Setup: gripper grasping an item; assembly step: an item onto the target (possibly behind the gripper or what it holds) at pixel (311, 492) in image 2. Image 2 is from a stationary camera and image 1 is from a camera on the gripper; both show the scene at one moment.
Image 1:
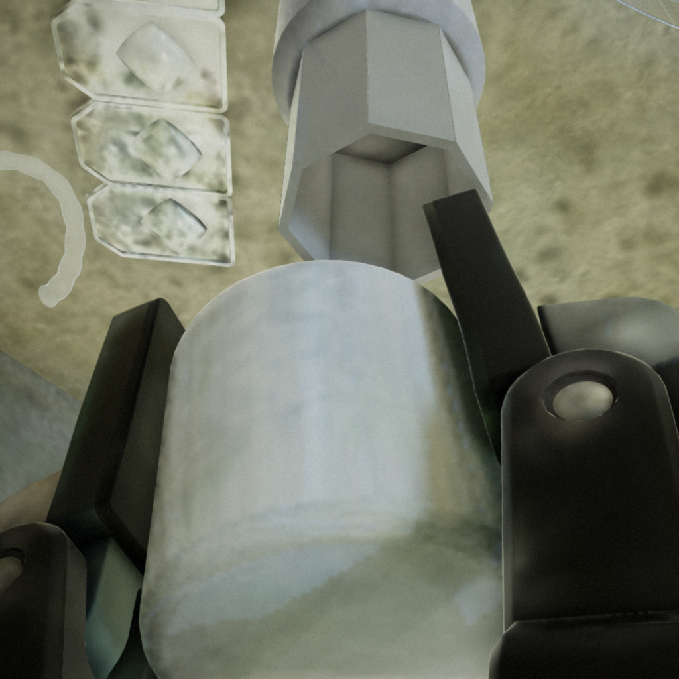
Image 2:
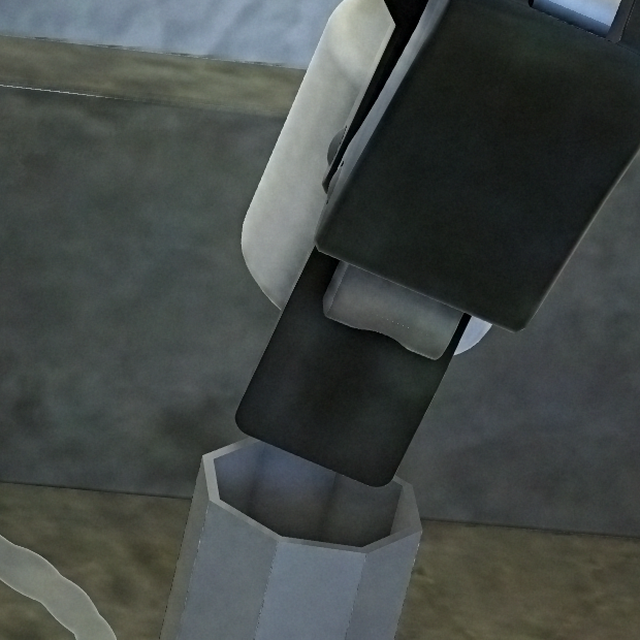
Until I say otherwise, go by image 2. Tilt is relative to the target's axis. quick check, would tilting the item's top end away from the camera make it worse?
no

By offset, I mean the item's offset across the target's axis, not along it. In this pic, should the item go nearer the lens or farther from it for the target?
Nearer

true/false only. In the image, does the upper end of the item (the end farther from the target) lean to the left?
false

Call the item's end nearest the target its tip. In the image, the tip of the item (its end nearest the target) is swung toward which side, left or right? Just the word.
left

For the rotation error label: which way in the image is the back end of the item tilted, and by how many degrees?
Right, 7.8°
